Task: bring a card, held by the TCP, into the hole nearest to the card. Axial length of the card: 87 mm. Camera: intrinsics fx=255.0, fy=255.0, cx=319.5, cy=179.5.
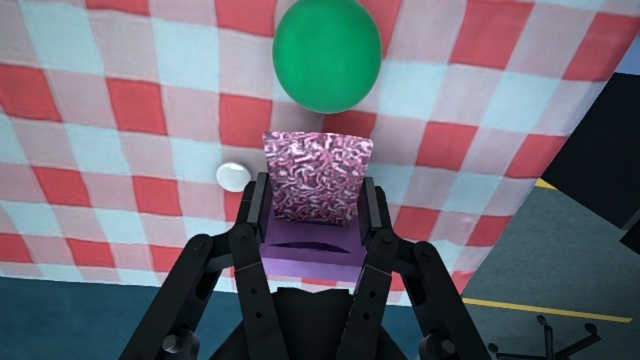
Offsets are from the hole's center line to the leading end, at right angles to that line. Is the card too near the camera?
Yes

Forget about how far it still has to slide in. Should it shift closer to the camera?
No

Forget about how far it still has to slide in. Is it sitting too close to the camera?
Yes
